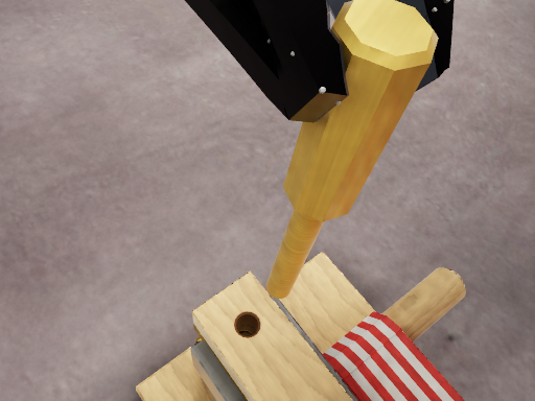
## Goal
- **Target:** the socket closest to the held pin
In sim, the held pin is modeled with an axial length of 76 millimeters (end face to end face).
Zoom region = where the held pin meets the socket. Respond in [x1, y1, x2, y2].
[190, 200, 350, 360]
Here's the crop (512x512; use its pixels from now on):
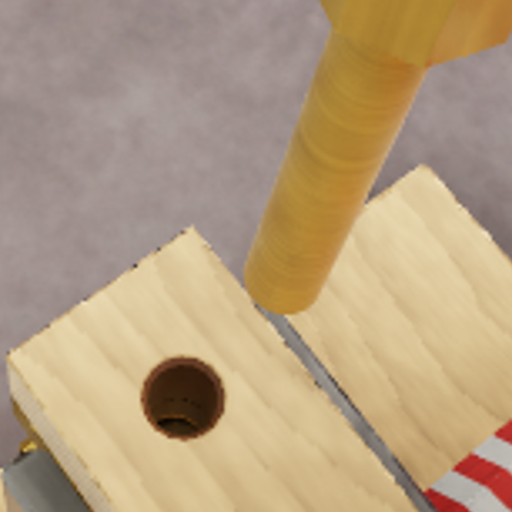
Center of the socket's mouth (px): (183, 397)
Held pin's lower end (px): (280, 283)
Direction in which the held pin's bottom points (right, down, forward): [-0.14, 0.54, 0.83]
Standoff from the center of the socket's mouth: 31.4 mm
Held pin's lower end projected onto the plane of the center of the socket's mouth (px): (243, 399)
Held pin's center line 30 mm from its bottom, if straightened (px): (336, 108)
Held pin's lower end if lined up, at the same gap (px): (206, 280)
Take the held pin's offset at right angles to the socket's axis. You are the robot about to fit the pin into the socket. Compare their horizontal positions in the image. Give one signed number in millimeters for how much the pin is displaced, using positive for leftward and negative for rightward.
-5.4 mm
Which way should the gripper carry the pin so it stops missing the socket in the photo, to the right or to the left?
It should carry it to the left.
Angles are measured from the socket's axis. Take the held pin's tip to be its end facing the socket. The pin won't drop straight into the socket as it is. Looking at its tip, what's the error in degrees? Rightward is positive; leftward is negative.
-2°
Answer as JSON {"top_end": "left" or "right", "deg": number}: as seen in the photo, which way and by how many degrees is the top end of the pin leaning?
{"top_end": "right", "deg": 2}
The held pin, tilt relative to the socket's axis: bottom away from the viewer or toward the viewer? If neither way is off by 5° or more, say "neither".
neither
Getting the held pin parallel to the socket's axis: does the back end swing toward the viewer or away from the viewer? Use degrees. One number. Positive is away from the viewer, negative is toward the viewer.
-3
